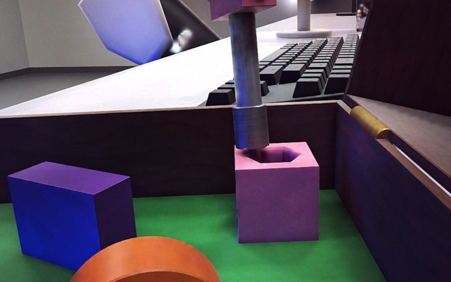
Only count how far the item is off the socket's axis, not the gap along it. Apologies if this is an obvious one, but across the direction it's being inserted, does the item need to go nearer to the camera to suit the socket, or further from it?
nearer
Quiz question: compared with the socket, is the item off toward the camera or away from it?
Away from it
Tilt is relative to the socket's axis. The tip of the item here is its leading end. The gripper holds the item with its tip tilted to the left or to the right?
The tip is tilted to the right.
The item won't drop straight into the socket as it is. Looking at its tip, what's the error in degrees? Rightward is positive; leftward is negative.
+3°
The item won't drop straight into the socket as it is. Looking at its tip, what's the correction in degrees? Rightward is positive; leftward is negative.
-3°
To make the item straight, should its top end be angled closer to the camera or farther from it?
It should be angled closer to the camera.
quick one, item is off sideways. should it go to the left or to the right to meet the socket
to the right
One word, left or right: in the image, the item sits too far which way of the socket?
left
